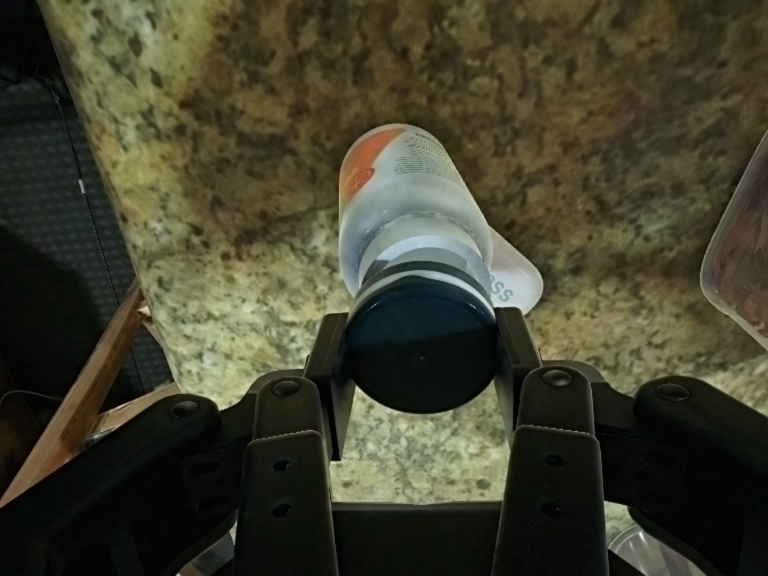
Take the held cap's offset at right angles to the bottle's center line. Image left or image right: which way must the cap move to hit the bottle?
Image right
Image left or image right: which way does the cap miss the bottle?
Image left
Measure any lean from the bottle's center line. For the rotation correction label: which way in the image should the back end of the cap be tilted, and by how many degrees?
Right, 6°
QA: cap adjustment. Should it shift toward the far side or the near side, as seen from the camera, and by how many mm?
Near side, 2.3 mm
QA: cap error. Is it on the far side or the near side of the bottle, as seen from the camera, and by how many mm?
Far side, 2.3 mm
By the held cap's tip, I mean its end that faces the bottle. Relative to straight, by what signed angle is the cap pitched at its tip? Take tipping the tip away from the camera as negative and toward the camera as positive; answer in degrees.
-2°
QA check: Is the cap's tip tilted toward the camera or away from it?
The tip is tilted 2° away from the camera.
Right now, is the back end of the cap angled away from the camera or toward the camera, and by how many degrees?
Toward the camera, 2 degrees
